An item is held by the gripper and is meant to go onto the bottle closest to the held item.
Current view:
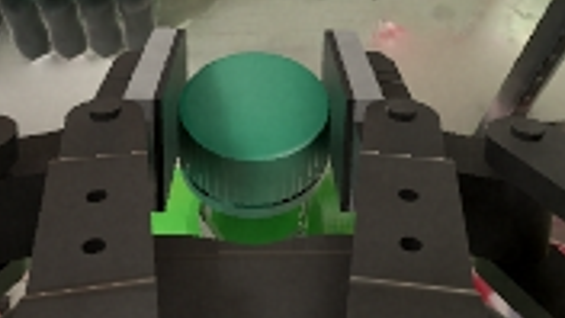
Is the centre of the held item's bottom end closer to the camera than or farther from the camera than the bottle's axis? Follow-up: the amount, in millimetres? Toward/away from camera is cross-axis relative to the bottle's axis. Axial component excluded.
4 mm farther
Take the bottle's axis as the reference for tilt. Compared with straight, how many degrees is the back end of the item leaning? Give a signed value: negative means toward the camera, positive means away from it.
+16°
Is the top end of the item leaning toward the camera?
No
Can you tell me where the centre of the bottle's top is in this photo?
[255, 198]
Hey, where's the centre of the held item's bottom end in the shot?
[254, 154]
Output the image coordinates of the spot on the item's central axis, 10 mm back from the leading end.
[254, 121]
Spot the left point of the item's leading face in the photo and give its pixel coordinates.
[179, 154]
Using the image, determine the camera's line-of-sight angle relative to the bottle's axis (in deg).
22
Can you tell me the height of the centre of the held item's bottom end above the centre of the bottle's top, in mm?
14
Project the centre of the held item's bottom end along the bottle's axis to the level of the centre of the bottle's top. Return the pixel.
[253, 182]
